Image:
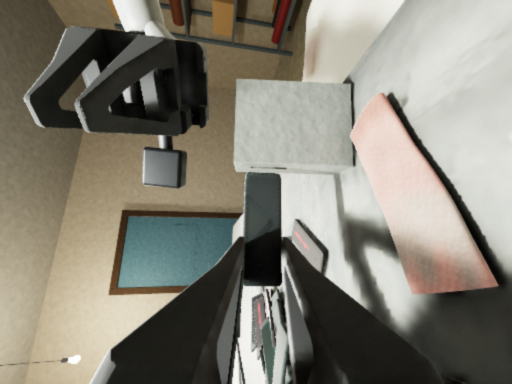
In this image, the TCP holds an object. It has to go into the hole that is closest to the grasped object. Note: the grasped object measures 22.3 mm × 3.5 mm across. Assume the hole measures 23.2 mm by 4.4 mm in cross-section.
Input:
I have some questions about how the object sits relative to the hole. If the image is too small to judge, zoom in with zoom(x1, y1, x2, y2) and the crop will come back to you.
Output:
zoom(160, 140, 340, 320)
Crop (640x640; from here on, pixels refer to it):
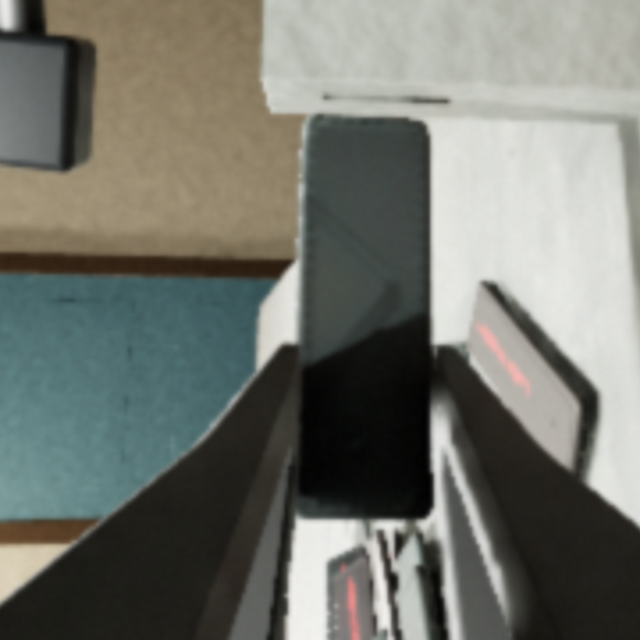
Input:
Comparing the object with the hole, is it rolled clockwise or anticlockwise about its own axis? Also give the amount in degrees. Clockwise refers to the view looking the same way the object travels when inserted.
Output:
clockwise, 2°
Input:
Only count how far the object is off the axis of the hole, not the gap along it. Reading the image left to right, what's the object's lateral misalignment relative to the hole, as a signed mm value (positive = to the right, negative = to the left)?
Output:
-3.6 mm
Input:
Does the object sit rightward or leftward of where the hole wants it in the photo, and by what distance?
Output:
Leftward, 3.6 mm
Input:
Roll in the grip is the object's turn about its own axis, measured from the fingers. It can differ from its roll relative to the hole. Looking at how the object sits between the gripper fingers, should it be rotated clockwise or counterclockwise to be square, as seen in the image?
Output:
Counterclockwise
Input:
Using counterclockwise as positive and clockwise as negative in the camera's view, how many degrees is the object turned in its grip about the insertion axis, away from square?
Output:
-6°
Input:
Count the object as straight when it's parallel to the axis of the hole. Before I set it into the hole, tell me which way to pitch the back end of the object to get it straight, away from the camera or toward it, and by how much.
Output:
Away from the camera by 11°
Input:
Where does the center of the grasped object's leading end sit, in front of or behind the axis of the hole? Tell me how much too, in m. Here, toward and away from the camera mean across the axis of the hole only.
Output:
Hard to tell from this view: somewhere between 0.0090 m in front and 0.0030 m behind. I'd look again from closer, or from another side.
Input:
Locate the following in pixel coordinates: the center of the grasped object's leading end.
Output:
[366, 117]
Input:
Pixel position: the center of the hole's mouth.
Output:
[386, 99]
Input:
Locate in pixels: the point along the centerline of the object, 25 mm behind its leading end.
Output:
[364, 257]
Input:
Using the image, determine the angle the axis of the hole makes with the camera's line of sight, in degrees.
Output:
77°
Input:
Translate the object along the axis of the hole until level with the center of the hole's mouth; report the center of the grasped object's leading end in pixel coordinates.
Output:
[366, 94]
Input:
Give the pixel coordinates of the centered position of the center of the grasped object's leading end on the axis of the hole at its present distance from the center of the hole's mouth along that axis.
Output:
[386, 121]
